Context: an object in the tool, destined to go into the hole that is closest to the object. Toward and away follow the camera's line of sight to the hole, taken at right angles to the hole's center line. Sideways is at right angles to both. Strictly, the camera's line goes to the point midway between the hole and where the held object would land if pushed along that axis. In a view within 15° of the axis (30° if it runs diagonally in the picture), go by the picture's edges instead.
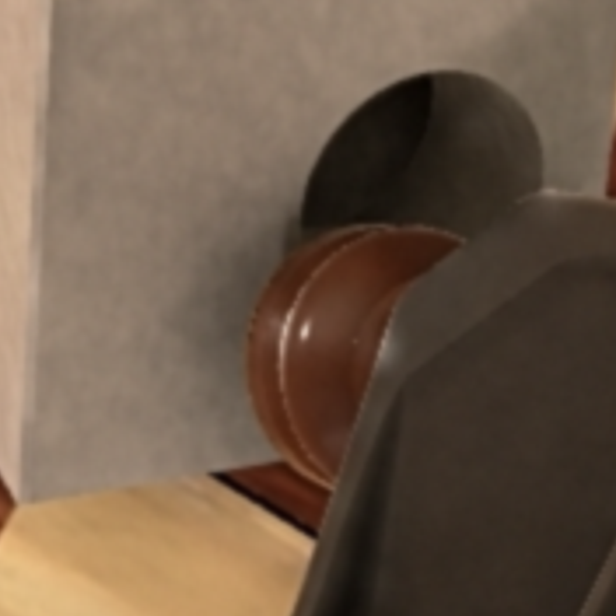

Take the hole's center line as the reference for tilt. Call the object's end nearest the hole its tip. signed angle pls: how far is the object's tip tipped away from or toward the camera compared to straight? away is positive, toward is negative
+17°
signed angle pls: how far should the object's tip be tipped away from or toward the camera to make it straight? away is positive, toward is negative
-17°
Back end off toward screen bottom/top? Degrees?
Toward screen top, 15°
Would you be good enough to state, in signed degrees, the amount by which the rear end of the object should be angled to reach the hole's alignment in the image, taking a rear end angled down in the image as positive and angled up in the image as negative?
+15°
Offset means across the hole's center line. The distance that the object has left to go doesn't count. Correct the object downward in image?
No
